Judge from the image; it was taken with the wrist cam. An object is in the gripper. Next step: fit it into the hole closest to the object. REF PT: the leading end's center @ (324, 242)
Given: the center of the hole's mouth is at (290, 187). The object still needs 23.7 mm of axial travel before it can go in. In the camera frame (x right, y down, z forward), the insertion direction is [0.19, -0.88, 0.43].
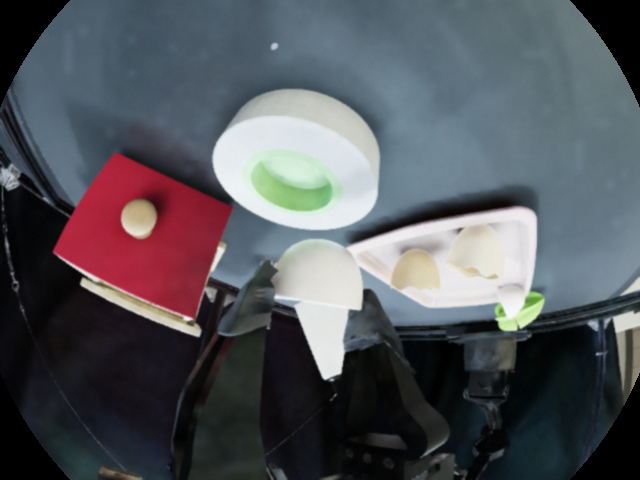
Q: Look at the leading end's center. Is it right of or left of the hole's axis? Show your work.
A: Leading end at (324, 242), hole at (290, 187)
Gap along the axis ≈ 23.7 mm
Pushed straight in, it lands at (333, 198)
Its miss has a component of 43.9 px right
Scale that way ≈ 2.08 px/mm
Offset = 43.9 / 2.08 = 21.1 mm
So: right
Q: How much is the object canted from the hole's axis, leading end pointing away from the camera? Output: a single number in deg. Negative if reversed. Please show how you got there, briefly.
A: If it were straight, the object would be seen about 65° from end-on
It's seen about 75° from end-on
Its tail end leans 75 - 65 = 10° farther from the camera, so its leading end points closer to the camera
So: -10
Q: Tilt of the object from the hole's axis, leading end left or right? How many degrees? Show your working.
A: Leading end at (324, 242)
20 mm back along its center line: (316, 287)
If it were straight, that would be at (315, 286)
The difference has a component of 2.5 px right
At about 2.43 px/mm, that's 2.5 / 2.43 = 1.0 mm
Its tail end leans asin(1.0 / 20) = 3° that way, so its leading end points left
So: 3° left
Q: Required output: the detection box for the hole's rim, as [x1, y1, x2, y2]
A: [250, 157, 332, 211]
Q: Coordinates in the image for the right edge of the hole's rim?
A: (331, 198)
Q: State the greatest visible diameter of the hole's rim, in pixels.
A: 85
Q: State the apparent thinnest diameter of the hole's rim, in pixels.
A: 50
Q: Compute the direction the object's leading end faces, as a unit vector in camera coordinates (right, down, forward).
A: [0.17, -0.95, 0.27]
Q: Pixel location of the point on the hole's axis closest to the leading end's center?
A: (277, 230)
